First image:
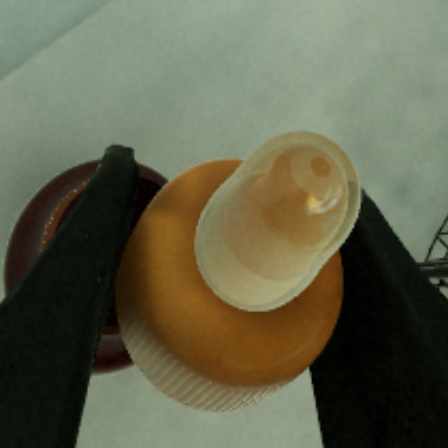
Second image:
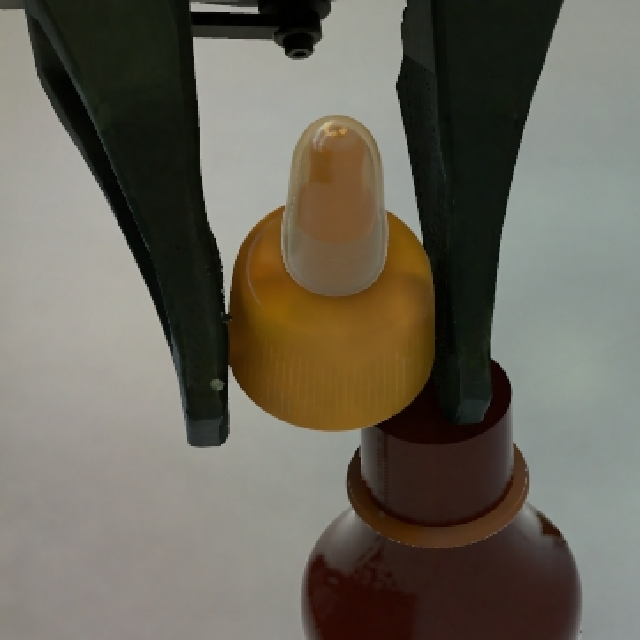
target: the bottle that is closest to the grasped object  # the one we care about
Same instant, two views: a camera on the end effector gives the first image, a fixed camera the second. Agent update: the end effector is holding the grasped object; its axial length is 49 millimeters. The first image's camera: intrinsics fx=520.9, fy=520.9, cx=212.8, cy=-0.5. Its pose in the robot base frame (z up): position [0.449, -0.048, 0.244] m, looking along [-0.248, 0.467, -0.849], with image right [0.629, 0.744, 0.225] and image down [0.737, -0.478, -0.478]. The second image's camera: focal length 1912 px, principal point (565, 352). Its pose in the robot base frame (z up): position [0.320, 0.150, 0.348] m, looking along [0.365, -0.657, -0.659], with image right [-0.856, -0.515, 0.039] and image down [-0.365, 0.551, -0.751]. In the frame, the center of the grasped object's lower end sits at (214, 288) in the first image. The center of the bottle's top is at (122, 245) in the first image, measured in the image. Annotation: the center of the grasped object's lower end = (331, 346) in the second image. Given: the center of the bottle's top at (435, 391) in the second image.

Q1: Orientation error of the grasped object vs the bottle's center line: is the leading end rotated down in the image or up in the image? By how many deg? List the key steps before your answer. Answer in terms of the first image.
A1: Leading end at (214, 288)
30 mm back along its center line: (263, 219)
If it were straight, that would be at (273, 286)
The difference has a component of 67.2 px up in the image
At about 9.17 px/mm, that's 67.2 / 9.17 = 7.3 mm
Its back end leans asin(7.3 / 30) = 14° that way, so its leading end points down in the image
Answer: down, 14°
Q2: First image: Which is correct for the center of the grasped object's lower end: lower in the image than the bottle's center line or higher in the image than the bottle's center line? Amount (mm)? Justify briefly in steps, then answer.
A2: Leading end at (214, 288), bottle at (122, 245)
Gap along the axis ≈ 7.6 mm
Pushed straight on, it lands at (205, 288)
Its miss has a component of 42.4 px down in the image
Scale that way ≈ 6.29 px/mm
Offset = 42.4 / 6.29 = 6.7 mm
Answer: lower, 6.7 mm
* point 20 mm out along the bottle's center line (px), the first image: (133, 235)
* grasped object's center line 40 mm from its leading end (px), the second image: (341, 183)
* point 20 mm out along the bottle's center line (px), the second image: (434, 295)
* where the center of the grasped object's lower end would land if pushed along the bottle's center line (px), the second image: (333, 382)
